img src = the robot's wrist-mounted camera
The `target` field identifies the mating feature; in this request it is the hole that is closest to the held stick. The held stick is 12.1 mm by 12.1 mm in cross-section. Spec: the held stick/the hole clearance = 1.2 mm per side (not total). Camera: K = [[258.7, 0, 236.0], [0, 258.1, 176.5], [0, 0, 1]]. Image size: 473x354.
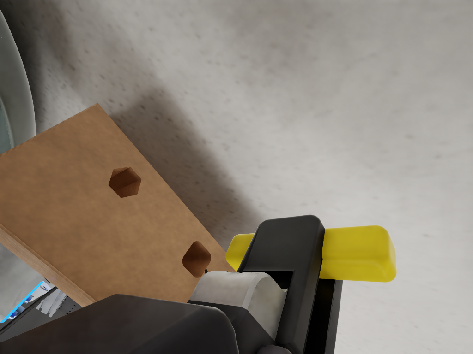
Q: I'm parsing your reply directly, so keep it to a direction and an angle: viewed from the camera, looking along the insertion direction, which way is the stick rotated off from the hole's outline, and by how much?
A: counterclockwise 4.8°
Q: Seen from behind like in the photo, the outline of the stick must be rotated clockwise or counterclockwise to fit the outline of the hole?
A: clockwise
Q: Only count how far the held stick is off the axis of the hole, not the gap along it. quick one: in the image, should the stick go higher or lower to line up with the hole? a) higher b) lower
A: b
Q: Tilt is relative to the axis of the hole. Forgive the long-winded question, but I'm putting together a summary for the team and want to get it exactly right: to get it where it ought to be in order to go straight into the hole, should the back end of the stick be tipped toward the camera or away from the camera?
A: Toward
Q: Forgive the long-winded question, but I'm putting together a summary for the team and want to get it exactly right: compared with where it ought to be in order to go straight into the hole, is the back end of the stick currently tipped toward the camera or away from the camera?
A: Away
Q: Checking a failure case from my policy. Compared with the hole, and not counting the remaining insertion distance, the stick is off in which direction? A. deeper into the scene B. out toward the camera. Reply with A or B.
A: B
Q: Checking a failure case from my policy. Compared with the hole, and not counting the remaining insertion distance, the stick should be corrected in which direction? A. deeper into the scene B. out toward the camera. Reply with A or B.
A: A
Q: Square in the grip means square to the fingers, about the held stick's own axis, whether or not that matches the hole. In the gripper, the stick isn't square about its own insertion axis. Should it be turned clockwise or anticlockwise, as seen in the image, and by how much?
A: clockwise, 5.3°
